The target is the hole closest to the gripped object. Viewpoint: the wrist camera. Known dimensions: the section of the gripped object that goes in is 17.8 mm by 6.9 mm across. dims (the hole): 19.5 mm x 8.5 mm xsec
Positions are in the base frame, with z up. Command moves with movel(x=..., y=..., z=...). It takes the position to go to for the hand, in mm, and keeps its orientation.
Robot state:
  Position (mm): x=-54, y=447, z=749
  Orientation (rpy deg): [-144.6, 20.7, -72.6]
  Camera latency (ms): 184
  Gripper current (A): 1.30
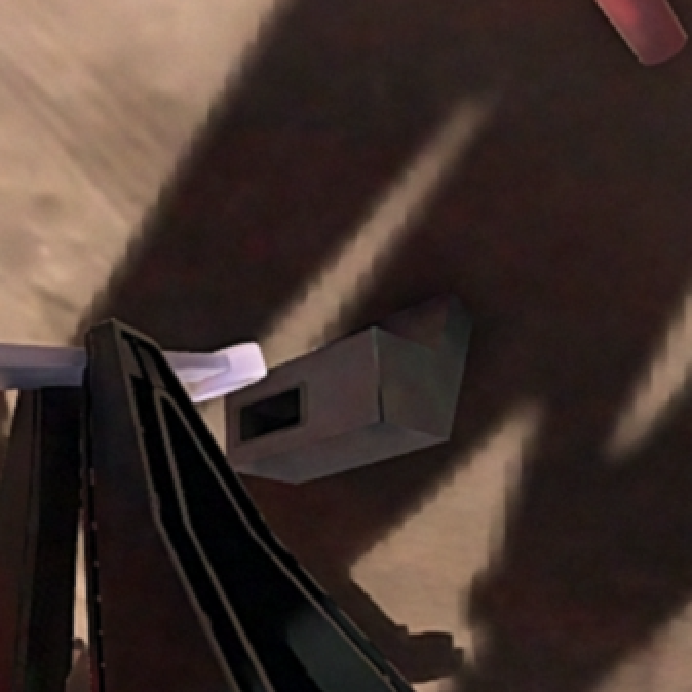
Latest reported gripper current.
1.30 A
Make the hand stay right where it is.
movel(x=-54, y=447, z=749)
